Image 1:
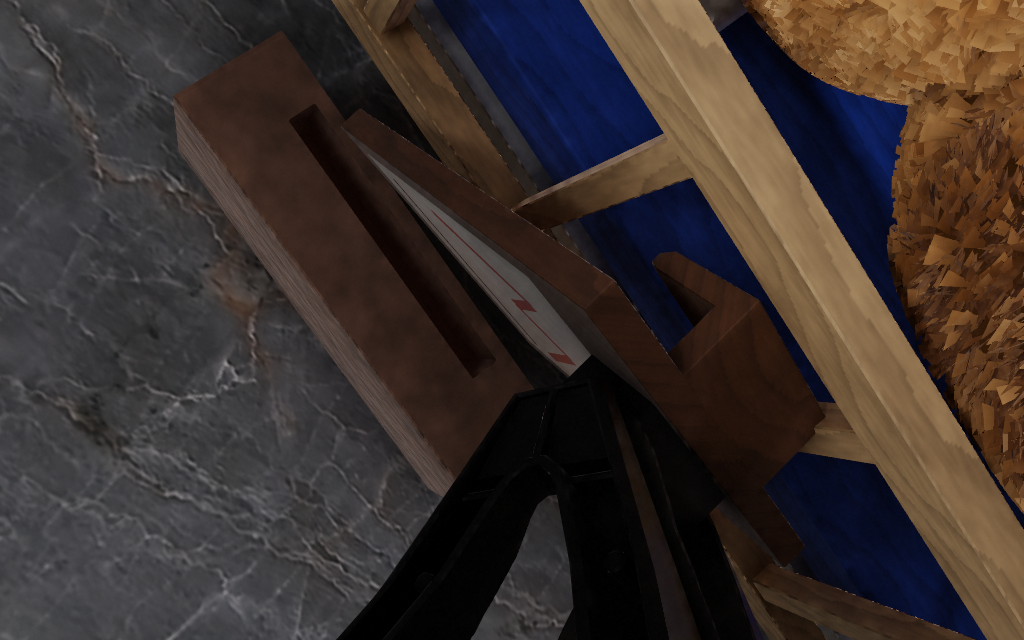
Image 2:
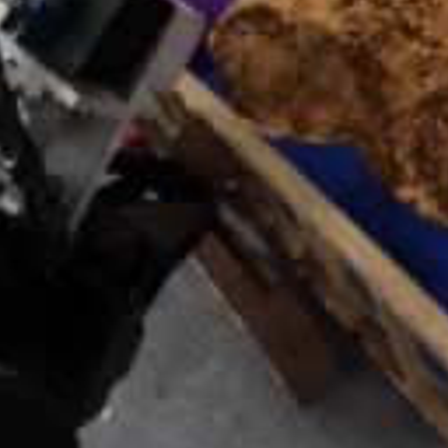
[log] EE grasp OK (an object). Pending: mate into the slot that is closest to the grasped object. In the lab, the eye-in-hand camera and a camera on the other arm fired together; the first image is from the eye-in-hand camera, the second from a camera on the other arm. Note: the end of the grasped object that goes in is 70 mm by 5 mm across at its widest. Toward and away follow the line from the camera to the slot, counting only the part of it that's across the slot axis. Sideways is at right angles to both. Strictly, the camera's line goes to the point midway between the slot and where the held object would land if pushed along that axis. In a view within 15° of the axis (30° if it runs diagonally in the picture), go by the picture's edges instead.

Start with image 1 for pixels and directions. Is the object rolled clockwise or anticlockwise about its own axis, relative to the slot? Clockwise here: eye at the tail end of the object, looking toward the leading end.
Anticlockwise
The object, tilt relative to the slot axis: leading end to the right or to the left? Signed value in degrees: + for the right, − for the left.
-12
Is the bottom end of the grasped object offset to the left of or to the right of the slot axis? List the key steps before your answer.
Leading end at x=454, y=239, slot at x=395, y=244
Gap along the axis ≈ 26.5 mm
Pushed straight in, it lands at x=425, y=252
Its miss has a component of 29.9 px to the right
Scale that way ≈ 4.24 px/mm
Offset = 29.9 / 4.24 = 7.1 mm
Answer: Right
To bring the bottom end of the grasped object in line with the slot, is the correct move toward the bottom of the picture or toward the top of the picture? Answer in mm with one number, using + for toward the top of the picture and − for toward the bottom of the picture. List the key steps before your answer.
Leading end at x=454, y=239, slot at x=395, y=244
Gap along the axis ≈ 26.5 mm
Pushed straight in, it lands at x=425, y=252
Its miss has a component of 7.3 px toward the bottom of the picture
Scale that way ≈ 4.3 px/mm
Offset = 7.3 / 4.3 = 1.7 mm
Answer: +1.7
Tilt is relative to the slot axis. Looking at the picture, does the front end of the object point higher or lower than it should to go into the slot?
higher
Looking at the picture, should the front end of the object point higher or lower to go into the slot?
lower
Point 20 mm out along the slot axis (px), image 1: x=414, y=233
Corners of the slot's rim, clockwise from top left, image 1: x=288, y=120, x=314, y=103, x=496, y=360, x=472, y=379
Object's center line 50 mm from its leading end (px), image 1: x=585, y=344
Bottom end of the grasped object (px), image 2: x=231, y=220
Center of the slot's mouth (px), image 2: x=238, y=252
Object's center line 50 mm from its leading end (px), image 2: x=210, y=190
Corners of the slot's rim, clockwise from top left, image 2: x=205, y=222, x=215, y=215, x=276, y=286, x=264, y=295
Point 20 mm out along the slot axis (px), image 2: x=224, y=228
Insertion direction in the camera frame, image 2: [0.34, 0.57, 0.75]
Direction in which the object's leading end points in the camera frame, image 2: [0.15, 0.16, 0.98]
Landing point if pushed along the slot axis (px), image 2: x=250, y=253
